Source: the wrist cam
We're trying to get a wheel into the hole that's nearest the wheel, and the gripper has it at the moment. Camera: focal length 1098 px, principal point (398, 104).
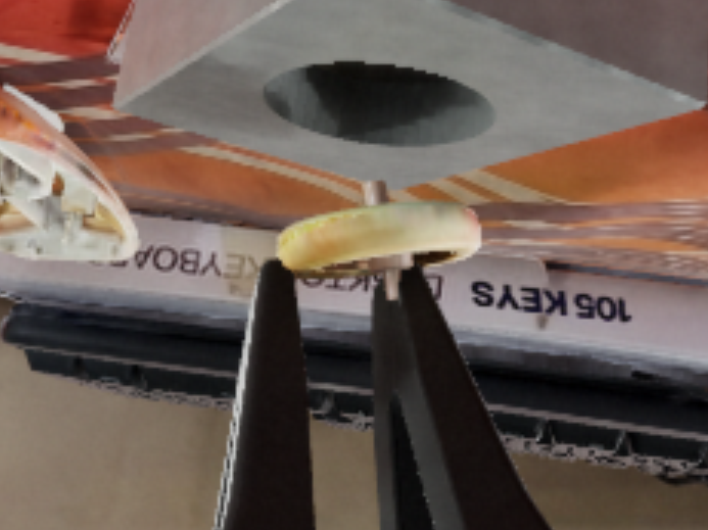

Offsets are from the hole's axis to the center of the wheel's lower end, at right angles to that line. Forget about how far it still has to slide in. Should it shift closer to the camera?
Yes
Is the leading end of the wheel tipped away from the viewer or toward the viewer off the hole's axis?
toward
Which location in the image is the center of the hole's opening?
(378, 108)
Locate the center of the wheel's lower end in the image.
(374, 182)
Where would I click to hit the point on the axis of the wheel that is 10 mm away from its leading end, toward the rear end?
(384, 265)
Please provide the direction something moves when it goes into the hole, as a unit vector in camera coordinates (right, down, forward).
[0.13, -0.94, 0.32]
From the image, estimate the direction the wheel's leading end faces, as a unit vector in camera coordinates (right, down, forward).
[-0.12, -0.96, 0.24]
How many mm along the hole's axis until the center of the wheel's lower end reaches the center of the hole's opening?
6.5 mm
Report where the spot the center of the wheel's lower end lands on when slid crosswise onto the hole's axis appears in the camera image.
(370, 162)
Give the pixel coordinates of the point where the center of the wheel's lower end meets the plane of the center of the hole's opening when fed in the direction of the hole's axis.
(381, 131)
